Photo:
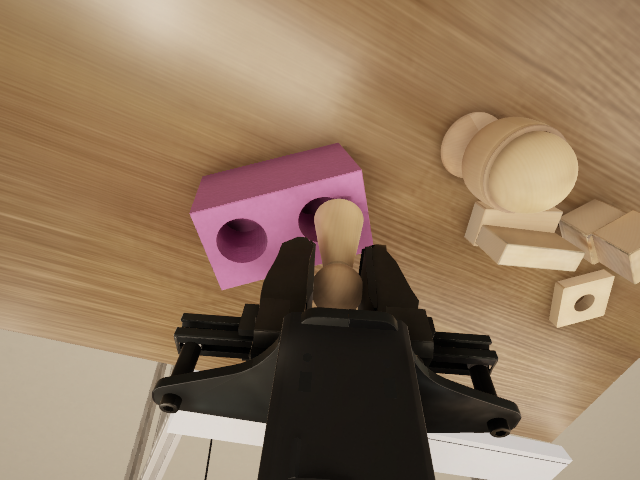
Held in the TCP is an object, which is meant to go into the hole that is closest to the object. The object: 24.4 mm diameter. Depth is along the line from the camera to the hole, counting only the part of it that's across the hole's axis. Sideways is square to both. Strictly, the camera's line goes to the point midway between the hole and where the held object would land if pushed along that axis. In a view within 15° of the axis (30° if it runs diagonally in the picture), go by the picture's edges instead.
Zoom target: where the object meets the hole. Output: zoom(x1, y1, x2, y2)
zoom(230, 150, 440, 360)
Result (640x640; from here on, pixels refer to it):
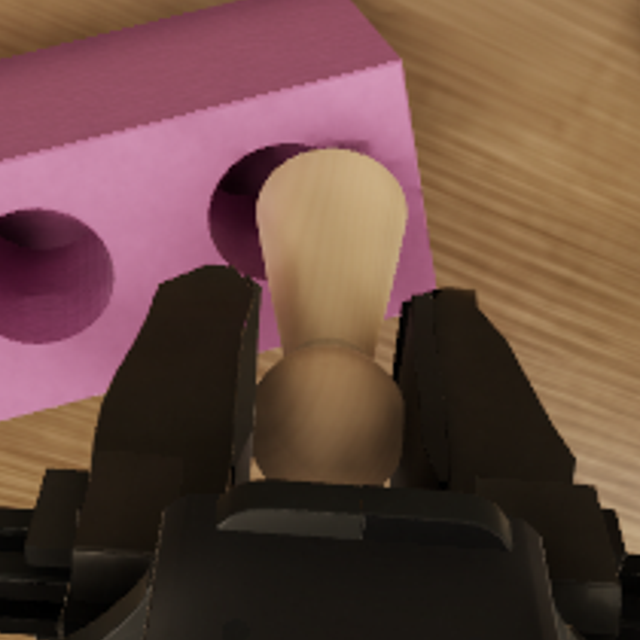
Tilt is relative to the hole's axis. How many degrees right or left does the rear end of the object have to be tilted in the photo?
14° right.
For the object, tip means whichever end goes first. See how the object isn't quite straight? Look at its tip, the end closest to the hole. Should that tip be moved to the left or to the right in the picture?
Left
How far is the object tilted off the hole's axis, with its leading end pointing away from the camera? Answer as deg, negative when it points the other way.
-2
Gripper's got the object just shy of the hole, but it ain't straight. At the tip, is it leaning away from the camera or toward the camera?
Toward
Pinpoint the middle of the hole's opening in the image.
[283, 214]
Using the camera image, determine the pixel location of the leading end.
[331, 213]
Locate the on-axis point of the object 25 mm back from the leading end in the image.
[329, 306]
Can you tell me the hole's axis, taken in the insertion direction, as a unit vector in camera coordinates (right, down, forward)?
[-0.16, -0.46, 0.87]
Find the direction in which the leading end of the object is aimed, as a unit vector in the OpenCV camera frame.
[0.05, -0.58, 0.81]
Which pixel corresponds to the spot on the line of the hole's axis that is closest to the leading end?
[288, 225]
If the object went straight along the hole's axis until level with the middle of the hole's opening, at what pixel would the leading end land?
[326, 202]
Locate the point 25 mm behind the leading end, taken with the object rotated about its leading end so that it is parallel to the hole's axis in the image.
[367, 286]
